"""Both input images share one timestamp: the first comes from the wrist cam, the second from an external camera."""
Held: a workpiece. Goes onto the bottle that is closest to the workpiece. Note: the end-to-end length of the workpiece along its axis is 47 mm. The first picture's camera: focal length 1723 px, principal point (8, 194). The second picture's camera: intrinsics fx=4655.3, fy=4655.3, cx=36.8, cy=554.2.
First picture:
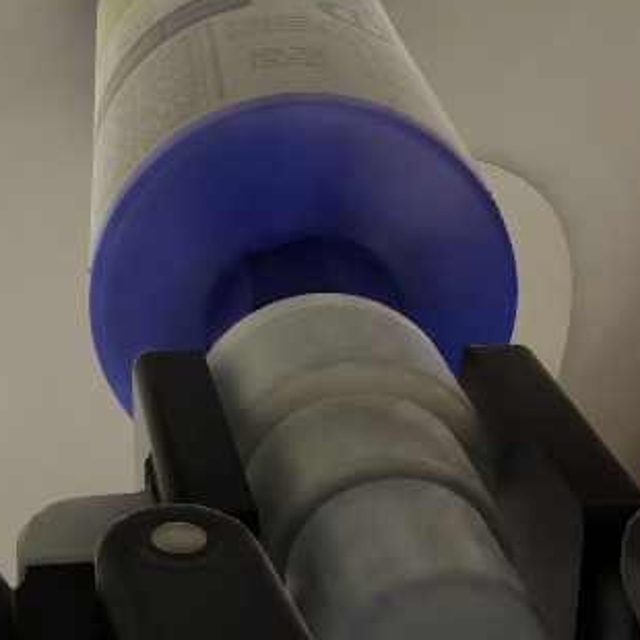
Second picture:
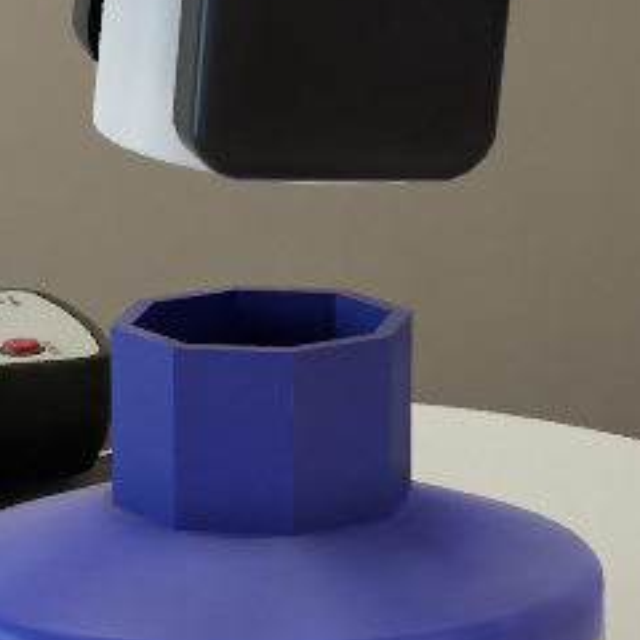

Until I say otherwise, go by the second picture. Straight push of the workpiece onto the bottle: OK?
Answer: No. Tilt the workpiece's tail end 7 degrees left and 2 degrees away from the camera, pivoting on its leading end. Move the workpiece 2 mm left and 2 mm towards the camera. Then push it straight on.
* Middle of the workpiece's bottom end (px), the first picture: (318, 420)
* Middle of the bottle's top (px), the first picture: (317, 380)
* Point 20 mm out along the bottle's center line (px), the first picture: (340, 477)
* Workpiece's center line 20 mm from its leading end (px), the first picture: (359, 510)
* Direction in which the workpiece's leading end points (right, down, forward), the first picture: [-0.01, -0.28, 0.96]
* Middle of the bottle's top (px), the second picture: (261, 315)
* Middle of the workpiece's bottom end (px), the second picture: (280, 140)
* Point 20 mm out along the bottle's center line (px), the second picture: (256, 45)
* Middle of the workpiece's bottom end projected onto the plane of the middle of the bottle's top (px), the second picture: (283, 309)
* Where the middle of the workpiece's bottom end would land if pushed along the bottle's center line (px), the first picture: (305, 362)
